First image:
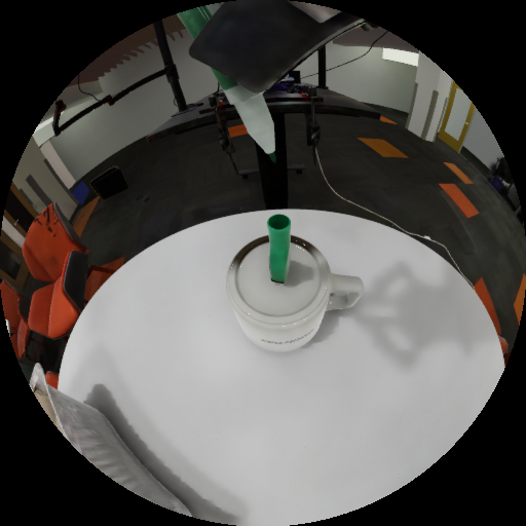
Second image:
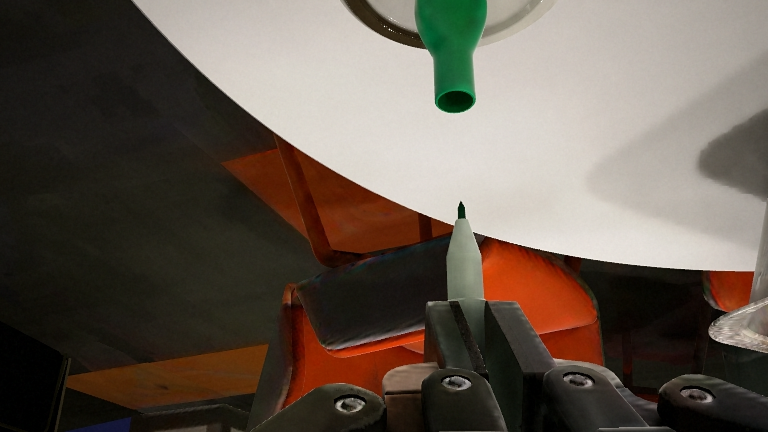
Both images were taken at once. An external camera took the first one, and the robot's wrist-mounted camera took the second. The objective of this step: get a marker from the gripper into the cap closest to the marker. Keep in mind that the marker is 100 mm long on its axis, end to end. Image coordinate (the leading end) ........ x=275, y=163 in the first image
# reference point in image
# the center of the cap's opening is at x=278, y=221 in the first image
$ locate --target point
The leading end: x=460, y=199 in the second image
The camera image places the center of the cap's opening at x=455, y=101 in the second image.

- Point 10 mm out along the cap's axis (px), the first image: x=277, y=205
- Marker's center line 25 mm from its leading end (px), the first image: x=247, y=97
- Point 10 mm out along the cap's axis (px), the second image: x=456, y=133
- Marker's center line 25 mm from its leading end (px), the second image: x=466, y=302
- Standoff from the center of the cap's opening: 30 mm
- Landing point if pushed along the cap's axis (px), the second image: x=455, y=101
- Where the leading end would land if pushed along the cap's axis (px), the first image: x=279, y=221
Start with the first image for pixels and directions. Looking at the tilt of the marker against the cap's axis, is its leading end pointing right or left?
Right
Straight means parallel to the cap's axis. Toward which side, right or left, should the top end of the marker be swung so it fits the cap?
right
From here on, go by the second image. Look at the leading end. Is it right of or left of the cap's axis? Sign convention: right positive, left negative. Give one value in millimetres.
0
